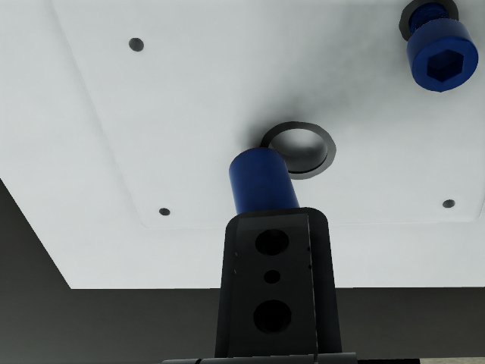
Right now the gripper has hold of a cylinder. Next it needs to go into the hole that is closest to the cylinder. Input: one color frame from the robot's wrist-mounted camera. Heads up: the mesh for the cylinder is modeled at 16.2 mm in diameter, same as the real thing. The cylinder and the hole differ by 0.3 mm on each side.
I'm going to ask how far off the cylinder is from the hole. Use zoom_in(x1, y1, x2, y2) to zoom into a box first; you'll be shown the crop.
zoom_in(160, 10, 400, 250)
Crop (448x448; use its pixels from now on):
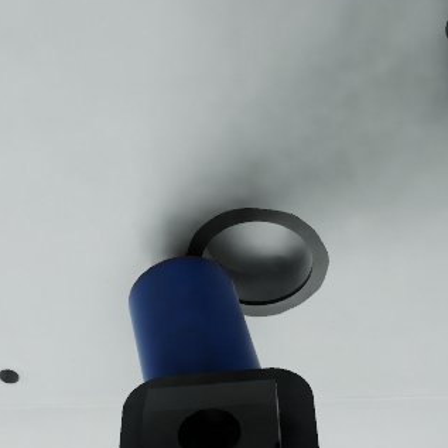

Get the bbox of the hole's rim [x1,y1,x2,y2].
[201, 221, 312, 305]

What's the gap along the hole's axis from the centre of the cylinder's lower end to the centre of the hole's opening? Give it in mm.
5.7 mm

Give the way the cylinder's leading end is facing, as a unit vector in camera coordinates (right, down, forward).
[-0.15, -0.66, 0.73]

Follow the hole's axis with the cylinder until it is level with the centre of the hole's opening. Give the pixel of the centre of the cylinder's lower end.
(183, 271)

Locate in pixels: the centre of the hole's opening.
(256, 265)

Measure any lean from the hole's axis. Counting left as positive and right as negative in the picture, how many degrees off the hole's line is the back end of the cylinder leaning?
-13°

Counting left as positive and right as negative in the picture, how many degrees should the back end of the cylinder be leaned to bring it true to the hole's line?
13°

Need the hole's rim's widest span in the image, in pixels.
111 px

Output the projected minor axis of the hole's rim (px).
84 px

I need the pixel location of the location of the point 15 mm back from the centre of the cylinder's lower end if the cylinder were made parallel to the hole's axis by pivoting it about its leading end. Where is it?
(174, 368)

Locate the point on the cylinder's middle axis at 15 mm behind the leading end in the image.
(199, 365)

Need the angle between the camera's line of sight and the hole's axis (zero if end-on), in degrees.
41 degrees

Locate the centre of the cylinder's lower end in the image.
(180, 296)

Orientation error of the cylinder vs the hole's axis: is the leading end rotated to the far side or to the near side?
Far side

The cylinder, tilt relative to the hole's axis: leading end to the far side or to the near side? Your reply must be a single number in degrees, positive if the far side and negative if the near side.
2

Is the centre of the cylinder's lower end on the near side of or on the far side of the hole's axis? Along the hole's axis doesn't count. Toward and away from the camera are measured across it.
Far side
